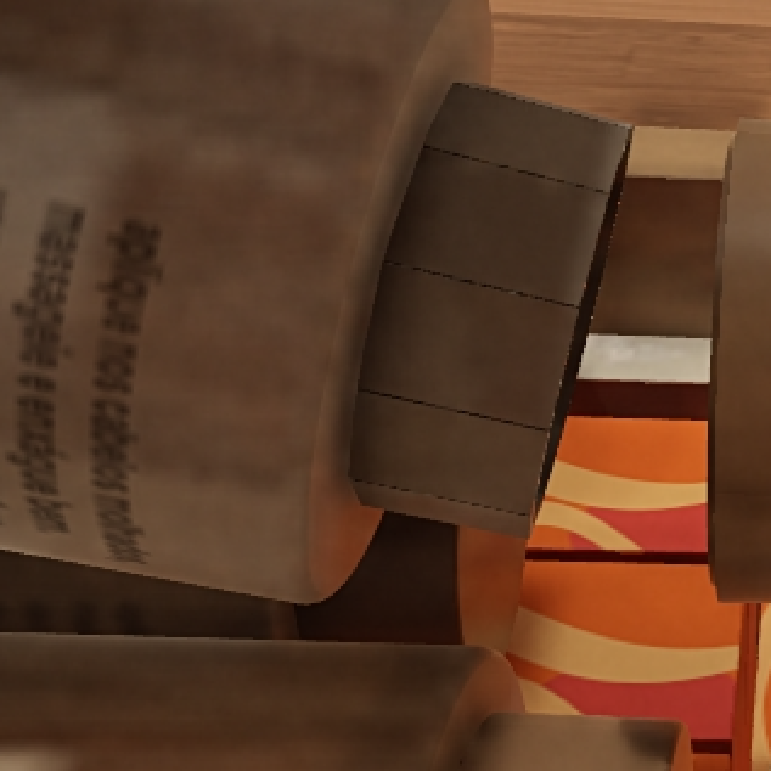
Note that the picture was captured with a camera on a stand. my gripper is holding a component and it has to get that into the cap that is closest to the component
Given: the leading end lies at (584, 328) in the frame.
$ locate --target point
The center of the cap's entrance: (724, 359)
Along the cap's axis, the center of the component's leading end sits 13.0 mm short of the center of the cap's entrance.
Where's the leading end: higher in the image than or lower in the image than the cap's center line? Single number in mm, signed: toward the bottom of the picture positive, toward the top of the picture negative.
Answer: -2.3
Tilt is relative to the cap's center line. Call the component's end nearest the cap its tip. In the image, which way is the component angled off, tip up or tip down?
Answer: Tip down
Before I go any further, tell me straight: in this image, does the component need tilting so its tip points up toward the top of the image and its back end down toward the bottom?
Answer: Yes
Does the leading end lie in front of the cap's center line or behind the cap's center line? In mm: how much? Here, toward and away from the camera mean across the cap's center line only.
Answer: Unclear from this view: somewhere between 17.0 mm in front and 1.0 mm behind. I'd look again from closer, or from another side.
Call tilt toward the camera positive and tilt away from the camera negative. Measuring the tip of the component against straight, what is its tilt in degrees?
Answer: -6.6°
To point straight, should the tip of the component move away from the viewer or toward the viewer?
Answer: toward
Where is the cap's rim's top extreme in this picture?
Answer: (734, 142)
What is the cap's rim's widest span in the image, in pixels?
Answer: 438 px
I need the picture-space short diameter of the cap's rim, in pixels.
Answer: 25 px
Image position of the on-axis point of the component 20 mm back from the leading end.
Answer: (364, 278)
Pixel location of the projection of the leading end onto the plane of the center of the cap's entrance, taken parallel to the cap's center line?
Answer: (724, 334)
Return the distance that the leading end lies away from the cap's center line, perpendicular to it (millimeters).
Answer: 3.0 mm
